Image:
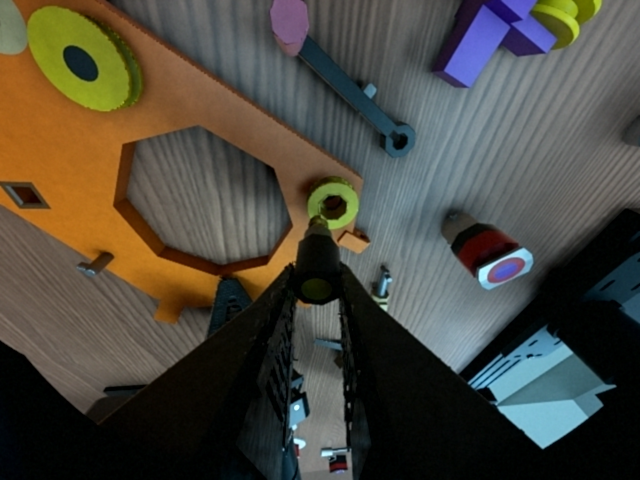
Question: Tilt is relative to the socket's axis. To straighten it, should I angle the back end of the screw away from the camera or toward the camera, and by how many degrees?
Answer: Away from the camera, 2 degrees

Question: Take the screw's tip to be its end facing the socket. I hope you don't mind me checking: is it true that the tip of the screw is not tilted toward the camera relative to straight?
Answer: Yes

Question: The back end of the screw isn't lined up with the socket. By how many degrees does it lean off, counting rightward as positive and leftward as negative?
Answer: -6°

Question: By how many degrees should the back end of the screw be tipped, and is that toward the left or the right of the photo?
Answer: 6°, toward the right.

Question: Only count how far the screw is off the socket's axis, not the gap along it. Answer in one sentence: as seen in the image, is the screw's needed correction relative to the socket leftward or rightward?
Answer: Its needed correction is rightward.
